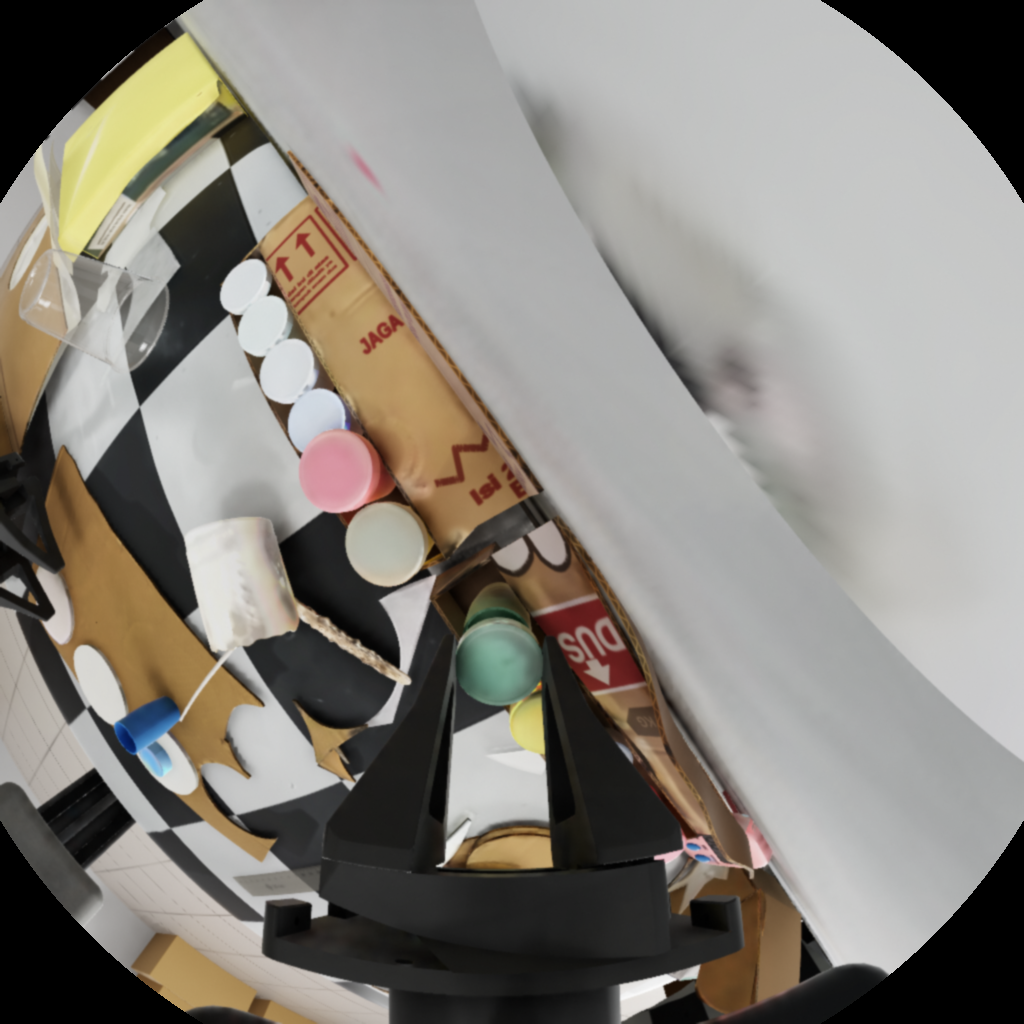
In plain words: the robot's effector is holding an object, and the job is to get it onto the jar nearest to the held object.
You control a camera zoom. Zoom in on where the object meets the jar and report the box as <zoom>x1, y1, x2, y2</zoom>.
<zoom>420, 570, 570, 720</zoom>
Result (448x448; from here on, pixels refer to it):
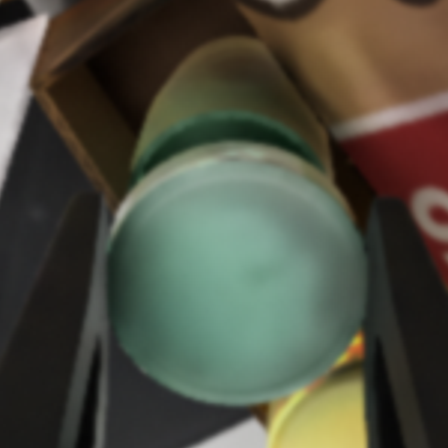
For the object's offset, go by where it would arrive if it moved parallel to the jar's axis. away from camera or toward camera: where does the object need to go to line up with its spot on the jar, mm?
toward camera, 5.4 mm
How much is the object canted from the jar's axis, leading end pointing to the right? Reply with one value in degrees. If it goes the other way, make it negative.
-2
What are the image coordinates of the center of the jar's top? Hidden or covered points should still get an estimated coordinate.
(229, 207)
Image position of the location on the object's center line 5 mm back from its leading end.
(236, 276)
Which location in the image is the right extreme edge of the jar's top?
(333, 214)
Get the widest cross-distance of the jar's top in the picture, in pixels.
206 px
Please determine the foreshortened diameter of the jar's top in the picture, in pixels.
188 px
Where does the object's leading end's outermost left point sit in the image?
(107, 254)
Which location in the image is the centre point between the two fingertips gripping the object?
(237, 218)
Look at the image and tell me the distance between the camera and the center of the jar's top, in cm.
15.2 cm
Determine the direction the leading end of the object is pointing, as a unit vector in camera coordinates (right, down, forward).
[-0.06, 0.02, 1.00]
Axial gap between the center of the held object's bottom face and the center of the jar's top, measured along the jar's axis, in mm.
4.6 mm
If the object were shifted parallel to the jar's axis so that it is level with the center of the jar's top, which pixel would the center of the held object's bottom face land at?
(236, 248)
